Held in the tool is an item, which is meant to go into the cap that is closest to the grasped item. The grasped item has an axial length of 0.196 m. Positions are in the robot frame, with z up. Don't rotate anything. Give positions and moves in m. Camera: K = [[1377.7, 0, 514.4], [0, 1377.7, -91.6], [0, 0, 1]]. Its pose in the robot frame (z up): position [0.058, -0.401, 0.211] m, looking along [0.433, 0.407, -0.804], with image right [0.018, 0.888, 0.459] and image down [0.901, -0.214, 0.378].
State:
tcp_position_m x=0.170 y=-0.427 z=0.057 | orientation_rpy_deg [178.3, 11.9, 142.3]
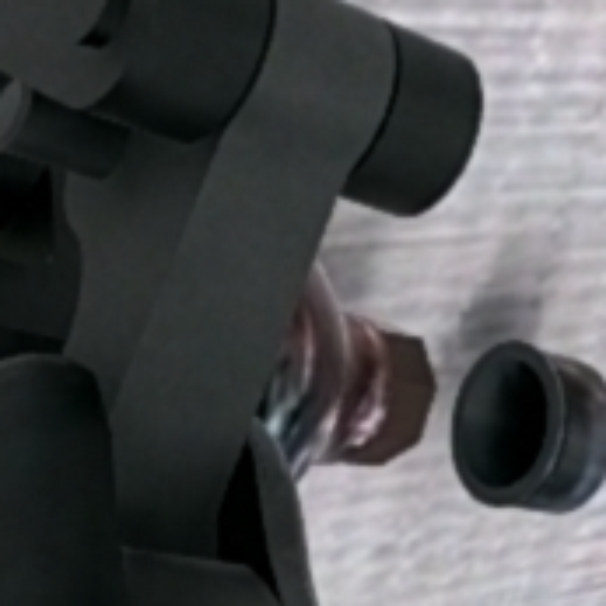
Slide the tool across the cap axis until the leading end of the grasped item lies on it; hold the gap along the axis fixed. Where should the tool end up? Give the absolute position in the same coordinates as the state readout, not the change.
x=0.170 y=-0.427 z=0.059

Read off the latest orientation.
[178.3, 11.9, 142.3]
